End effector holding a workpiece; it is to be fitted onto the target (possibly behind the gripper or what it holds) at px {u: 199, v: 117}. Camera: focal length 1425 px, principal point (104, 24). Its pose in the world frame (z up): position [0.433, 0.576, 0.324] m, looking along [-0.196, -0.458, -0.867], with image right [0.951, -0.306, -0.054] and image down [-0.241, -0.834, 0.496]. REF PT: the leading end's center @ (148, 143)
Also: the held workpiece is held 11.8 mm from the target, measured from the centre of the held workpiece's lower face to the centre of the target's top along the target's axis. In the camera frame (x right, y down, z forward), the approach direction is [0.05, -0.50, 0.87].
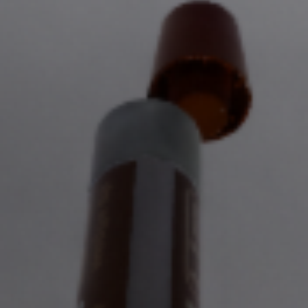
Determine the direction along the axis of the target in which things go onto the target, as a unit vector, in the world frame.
[0.00, 0.00, -1.00]
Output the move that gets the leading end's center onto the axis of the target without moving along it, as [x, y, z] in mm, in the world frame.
[7.3, -4.9, 0.0]
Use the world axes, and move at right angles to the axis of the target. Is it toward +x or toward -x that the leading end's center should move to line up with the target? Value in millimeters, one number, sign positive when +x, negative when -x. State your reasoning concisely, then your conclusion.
Move to the right ≈ 8.4 mm, along [0.95, -0.30, 0.00]
Move further from the camera ≈ 2.5 mm, along [-0.30, -0.95, 0.00]
x: 8.4 × 0.95 + 2.5 × -0.3 = 7.2 mm
=> +7.2
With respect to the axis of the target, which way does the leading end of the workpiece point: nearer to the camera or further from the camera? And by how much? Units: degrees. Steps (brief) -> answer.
If it were straight, the workpiece would be seen about 35° from end-on
It's seen about 34° from end-on
Its tail end leans 35 - 34 = 1° nearer to the camera, so its leading end points further from the camera
=> 1 degree further
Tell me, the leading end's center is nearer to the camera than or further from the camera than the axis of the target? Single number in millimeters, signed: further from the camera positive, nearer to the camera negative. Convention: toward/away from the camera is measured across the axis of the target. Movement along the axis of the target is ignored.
-2.5
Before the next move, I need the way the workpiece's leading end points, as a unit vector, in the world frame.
[0.00, -0.01, -1.00]
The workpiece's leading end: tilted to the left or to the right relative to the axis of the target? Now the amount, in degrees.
0 degrees
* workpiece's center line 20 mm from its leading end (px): (143, 217)
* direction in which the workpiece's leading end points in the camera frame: [0.06, -0.49, 0.87]
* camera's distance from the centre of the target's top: 24.4 cm
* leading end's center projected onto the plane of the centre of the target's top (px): (149, 103)
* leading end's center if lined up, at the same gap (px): (199, 157)
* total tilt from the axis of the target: 1 degree
